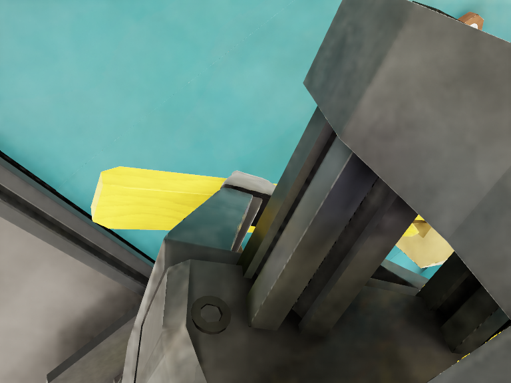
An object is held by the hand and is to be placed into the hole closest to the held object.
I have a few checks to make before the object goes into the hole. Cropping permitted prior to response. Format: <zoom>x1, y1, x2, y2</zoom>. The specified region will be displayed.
<zoom>381, 140, 511, 270</zoom>
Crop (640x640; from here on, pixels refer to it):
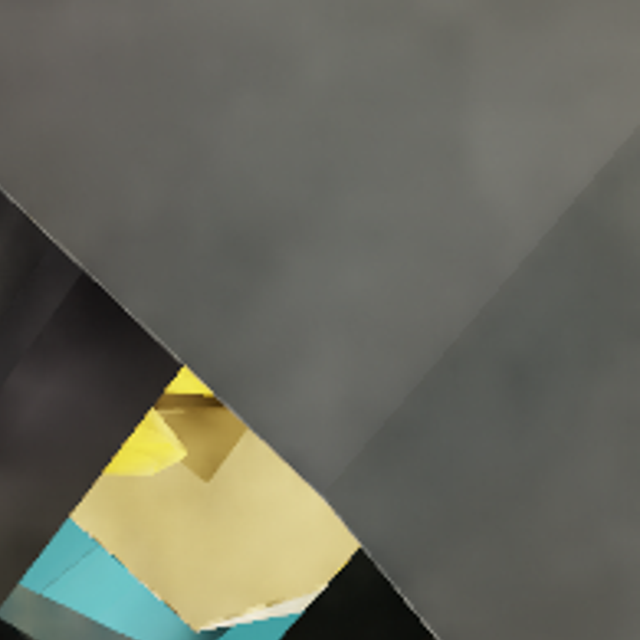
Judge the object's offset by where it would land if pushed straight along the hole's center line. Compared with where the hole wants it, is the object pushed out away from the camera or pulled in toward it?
Pulled in
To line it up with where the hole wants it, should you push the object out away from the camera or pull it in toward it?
Push out
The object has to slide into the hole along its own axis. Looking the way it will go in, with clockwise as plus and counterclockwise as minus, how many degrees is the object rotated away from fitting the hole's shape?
+10°
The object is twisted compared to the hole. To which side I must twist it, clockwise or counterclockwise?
Counterclockwise
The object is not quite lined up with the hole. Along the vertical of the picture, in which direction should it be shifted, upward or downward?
Upward
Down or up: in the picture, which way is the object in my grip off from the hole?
down
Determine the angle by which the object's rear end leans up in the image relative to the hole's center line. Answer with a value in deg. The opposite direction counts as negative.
4
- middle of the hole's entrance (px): (217, 374)
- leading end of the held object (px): (210, 389)
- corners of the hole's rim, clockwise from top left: (227, 263), (319, 331), (207, 484), (123, 413)
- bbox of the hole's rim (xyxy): [123, 263, 319, 484]
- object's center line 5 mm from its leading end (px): (181, 387)
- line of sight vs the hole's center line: 28°
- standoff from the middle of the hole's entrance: 17.3 mm
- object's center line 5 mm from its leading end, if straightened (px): (184, 390)
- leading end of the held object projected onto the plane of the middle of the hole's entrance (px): (291, 386)
